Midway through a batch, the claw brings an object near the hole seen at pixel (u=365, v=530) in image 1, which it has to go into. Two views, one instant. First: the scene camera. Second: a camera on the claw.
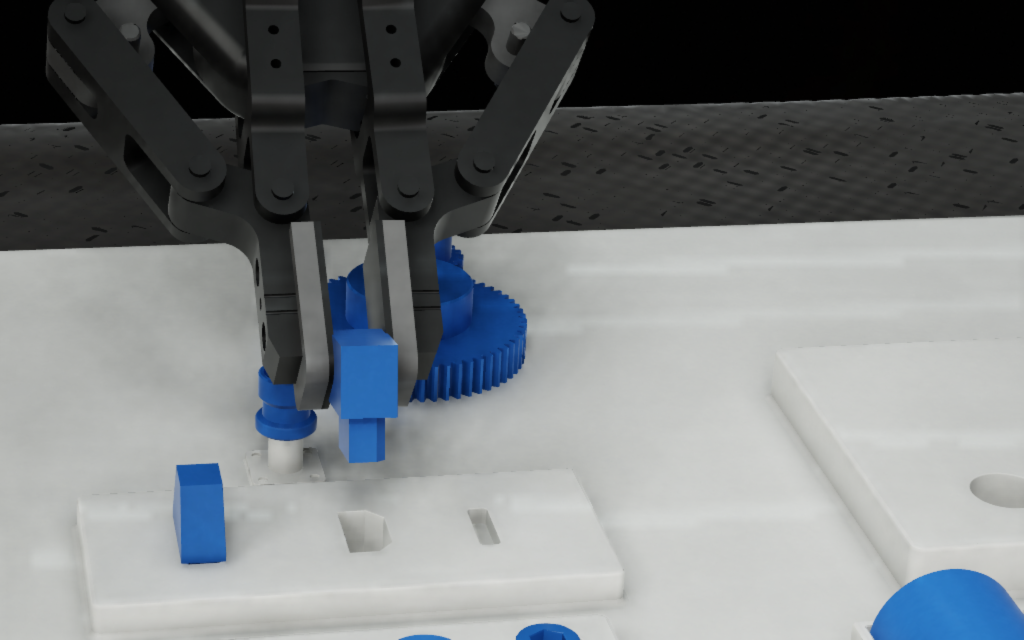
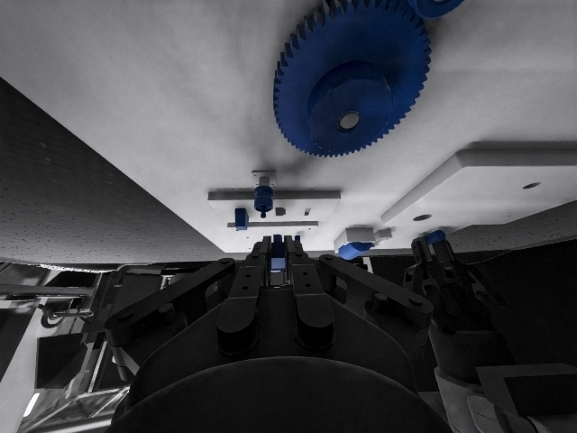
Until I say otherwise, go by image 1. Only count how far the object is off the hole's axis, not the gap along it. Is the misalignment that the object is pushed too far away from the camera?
No

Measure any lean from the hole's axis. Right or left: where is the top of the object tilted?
left

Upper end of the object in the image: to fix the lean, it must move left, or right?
right

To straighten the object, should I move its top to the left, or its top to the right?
Top to the right

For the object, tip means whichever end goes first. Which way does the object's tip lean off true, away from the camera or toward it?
Toward

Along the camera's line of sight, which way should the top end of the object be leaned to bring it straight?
Toward the camera

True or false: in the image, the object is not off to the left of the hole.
False

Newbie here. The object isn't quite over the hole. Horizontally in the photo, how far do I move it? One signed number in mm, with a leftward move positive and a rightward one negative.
-1.2 mm
